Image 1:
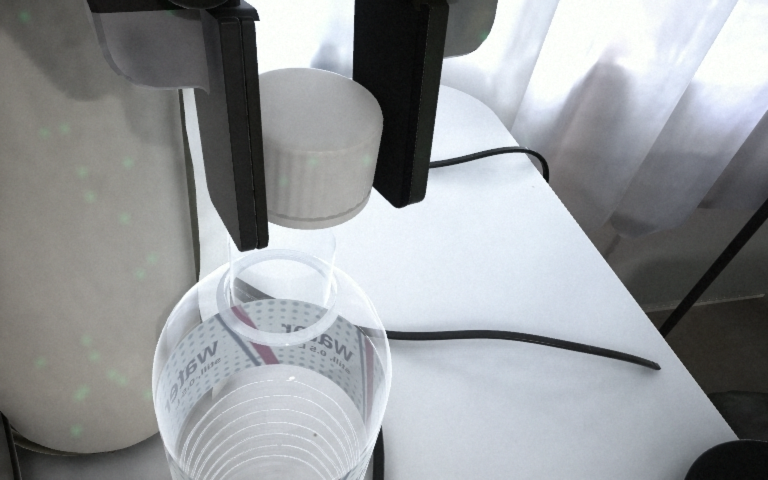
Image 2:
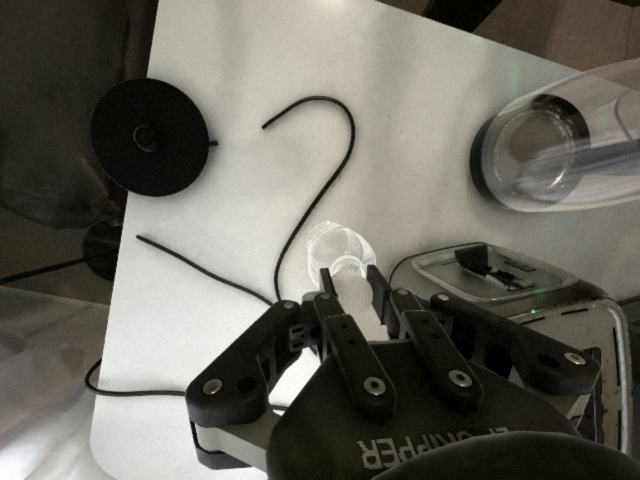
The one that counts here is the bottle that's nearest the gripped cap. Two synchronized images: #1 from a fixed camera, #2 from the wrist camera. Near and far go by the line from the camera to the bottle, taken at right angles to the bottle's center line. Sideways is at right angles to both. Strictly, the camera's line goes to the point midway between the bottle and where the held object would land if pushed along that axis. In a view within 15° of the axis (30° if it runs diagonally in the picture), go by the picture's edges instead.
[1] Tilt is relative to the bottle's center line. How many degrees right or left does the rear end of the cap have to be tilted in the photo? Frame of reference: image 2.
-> 4° left.
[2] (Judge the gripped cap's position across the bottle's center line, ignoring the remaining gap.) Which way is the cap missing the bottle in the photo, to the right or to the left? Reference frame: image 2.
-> It's missing it to the left.
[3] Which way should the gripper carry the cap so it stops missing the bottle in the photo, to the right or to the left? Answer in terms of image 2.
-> It should carry it to the right.
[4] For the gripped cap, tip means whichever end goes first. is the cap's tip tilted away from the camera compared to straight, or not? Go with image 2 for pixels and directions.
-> yes
